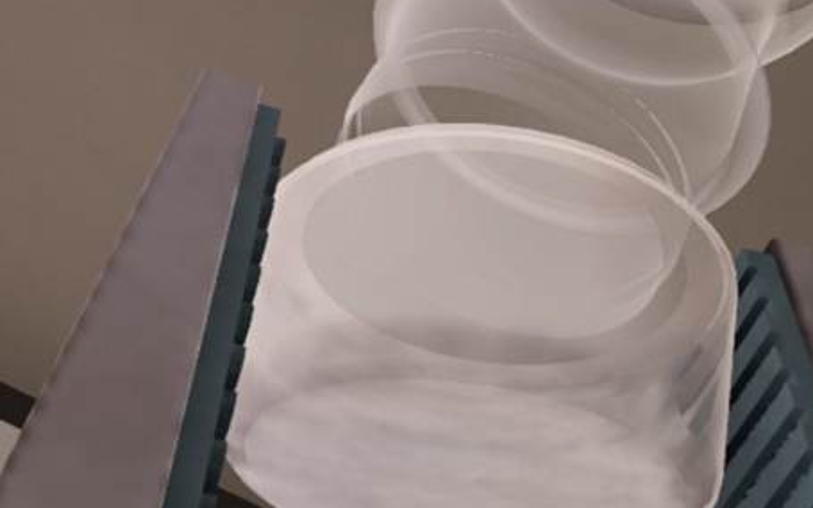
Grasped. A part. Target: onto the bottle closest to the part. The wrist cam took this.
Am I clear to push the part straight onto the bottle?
No. Swing the part's back end 15° to the left, pivoting on its leading end. Shift the part 2 mm to the left. Then guide it straight on.

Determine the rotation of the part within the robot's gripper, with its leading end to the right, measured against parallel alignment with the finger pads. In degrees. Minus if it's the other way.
1
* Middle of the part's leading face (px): [492, 270]
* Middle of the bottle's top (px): [504, 199]
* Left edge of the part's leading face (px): [255, 214]
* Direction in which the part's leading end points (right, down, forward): [0.11, -0.80, 0.60]
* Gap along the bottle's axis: 8 mm
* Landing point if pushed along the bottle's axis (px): [523, 206]
